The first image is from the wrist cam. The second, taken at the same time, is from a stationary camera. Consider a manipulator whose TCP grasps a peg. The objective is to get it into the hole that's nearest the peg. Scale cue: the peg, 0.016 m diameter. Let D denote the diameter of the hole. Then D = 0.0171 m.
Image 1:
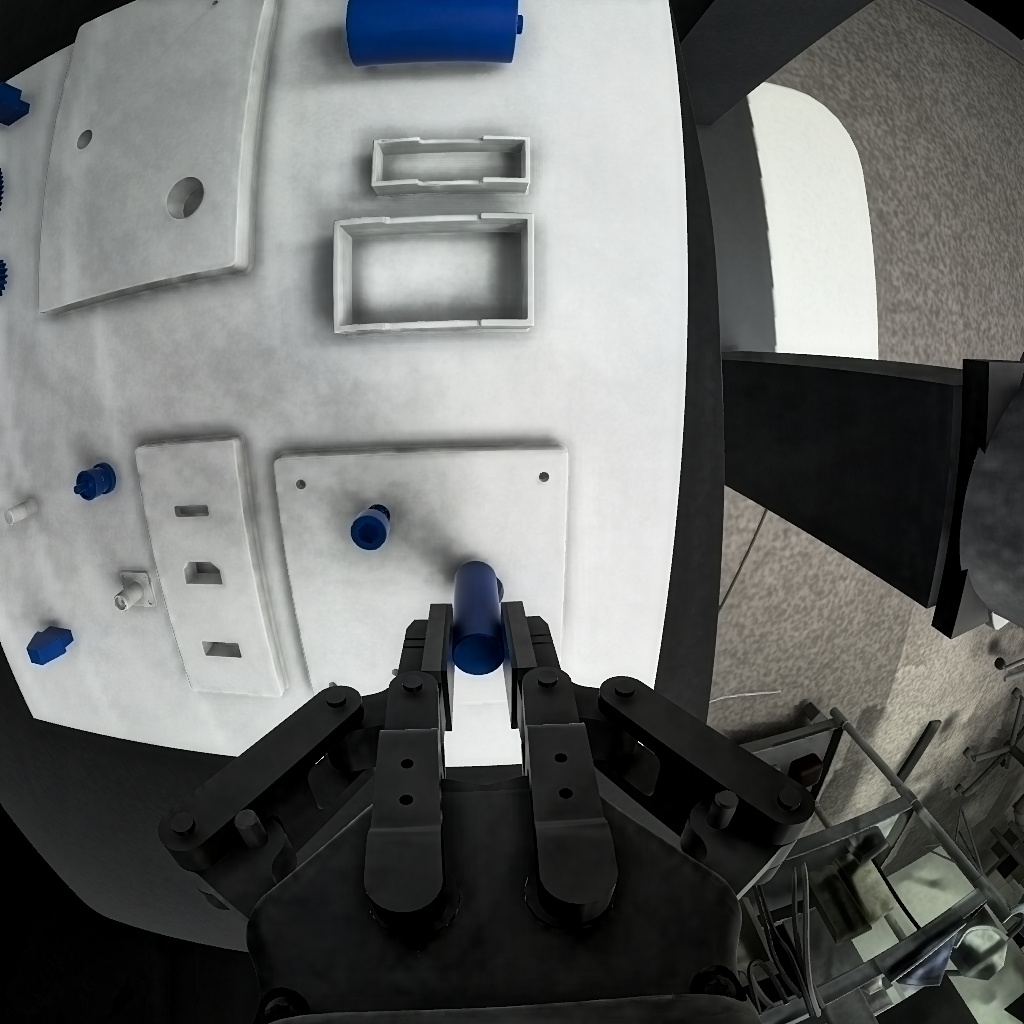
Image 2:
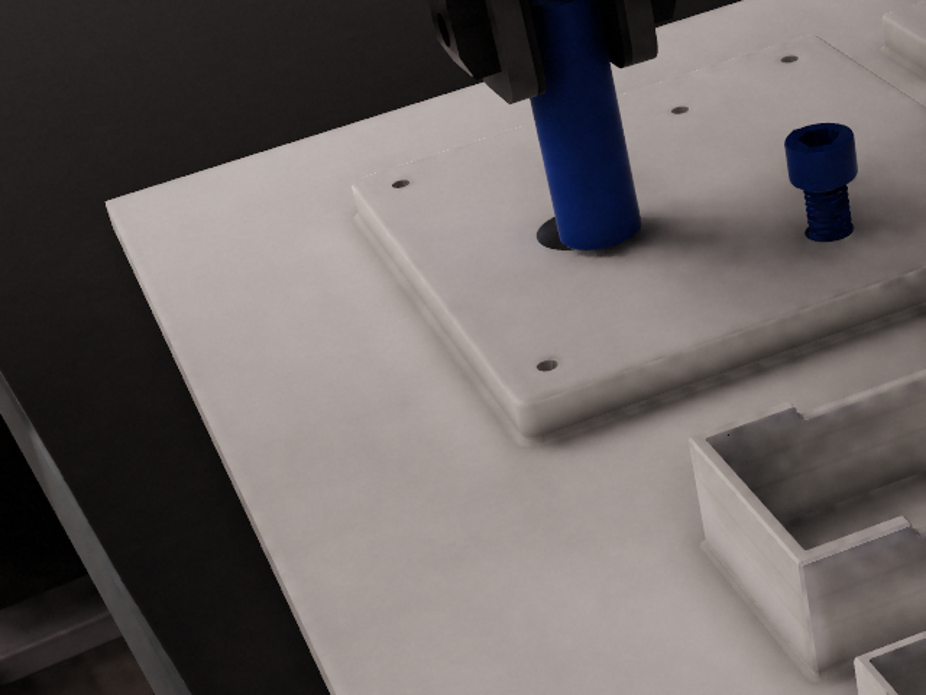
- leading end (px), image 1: (475, 579)
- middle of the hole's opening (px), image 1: (481, 592)
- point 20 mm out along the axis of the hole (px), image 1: (482, 616)
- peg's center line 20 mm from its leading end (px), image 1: (476, 606)
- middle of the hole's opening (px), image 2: (580, 228)
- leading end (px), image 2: (601, 233)
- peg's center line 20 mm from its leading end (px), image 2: (581, 137)
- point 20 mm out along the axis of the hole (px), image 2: (562, 135)
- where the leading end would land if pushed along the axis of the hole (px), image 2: (601, 236)
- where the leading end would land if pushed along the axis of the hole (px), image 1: (475, 578)

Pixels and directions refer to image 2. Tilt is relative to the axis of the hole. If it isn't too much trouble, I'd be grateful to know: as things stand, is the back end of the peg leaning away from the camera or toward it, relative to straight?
Away

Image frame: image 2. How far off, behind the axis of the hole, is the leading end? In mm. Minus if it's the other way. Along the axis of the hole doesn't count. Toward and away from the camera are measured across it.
-5.2

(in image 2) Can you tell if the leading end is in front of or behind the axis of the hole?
in front

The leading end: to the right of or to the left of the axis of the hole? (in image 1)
left

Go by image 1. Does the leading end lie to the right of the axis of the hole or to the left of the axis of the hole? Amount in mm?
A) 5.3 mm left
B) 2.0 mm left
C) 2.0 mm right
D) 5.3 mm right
B
